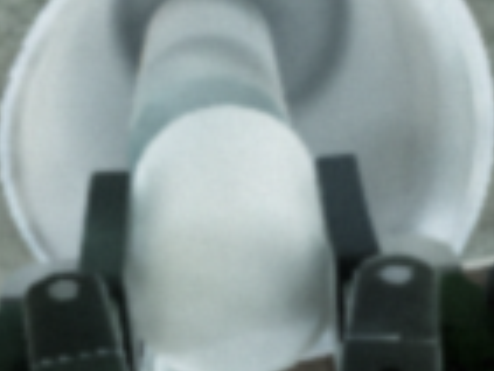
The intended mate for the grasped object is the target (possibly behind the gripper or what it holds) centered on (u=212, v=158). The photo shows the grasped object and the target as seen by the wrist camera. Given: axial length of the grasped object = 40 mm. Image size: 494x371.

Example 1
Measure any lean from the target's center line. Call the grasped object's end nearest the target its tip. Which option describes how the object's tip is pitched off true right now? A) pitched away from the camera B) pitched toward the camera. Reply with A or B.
B
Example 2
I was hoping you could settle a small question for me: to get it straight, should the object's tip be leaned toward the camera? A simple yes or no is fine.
No
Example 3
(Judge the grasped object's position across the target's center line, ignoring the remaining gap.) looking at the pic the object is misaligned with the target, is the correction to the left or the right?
to the left
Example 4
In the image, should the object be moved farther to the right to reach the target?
No
